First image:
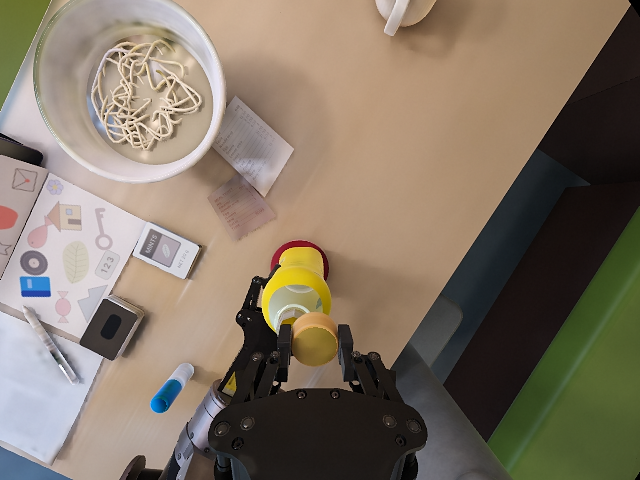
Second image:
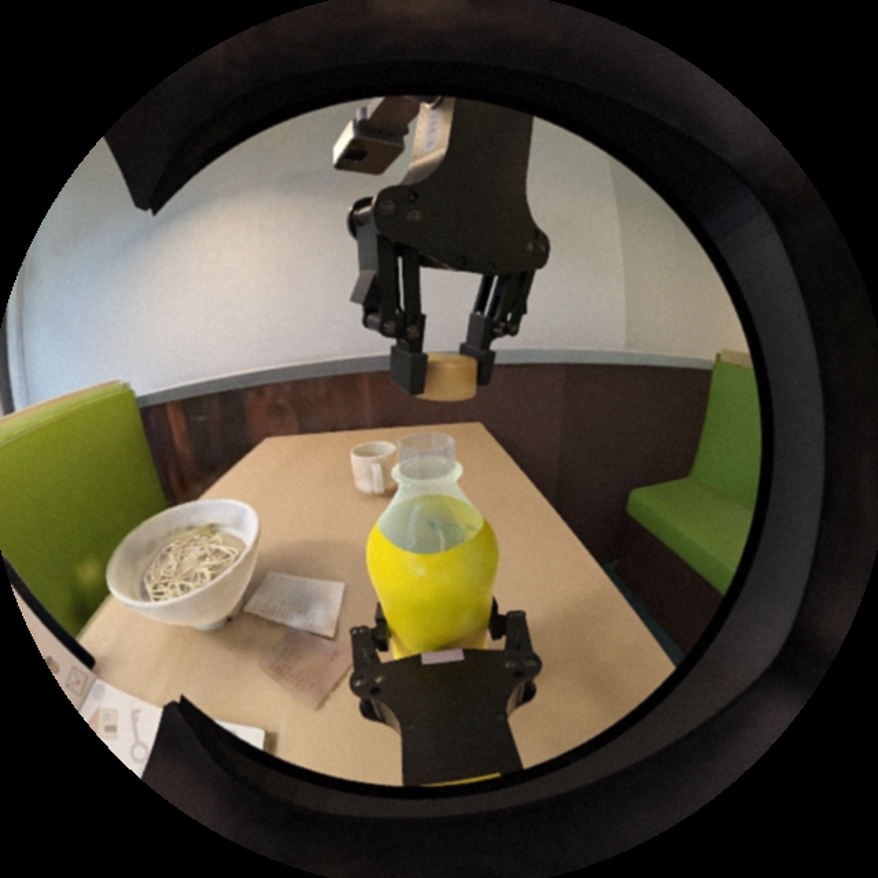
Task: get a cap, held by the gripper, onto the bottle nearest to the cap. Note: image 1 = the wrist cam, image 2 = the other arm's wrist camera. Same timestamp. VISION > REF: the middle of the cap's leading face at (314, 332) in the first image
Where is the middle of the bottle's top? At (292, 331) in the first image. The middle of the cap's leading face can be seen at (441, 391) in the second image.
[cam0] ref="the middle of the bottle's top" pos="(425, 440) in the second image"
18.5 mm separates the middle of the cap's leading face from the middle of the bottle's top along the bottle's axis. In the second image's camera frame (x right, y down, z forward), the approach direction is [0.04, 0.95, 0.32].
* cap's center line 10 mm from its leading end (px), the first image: (314, 340)
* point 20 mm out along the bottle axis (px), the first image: (291, 344)
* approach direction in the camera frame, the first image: [-0.04, -0.12, 0.99]
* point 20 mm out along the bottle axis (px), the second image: (423, 395)
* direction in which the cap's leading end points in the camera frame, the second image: [-0.04, 0.92, 0.40]
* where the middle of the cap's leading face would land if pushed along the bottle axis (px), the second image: (443, 429)
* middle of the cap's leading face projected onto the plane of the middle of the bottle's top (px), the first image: (313, 321)
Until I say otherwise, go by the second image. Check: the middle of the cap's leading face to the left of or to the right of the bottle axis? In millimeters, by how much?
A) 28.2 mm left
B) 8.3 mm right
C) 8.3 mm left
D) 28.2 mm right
B
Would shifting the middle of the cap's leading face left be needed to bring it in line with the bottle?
yes
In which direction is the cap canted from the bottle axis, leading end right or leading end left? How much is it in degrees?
4 deg left
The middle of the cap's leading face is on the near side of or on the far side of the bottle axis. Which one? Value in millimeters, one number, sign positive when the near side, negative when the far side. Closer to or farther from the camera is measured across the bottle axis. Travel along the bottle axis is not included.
-15.7
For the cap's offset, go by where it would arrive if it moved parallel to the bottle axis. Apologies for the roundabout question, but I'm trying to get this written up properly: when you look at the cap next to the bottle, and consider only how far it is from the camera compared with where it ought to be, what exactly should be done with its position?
Move it closer to the camera
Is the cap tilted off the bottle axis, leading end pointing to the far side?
yes
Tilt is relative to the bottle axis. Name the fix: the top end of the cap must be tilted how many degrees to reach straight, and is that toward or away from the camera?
5 degrees away from the camera
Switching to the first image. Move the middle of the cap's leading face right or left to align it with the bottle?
left
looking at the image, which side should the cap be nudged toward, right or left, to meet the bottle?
left
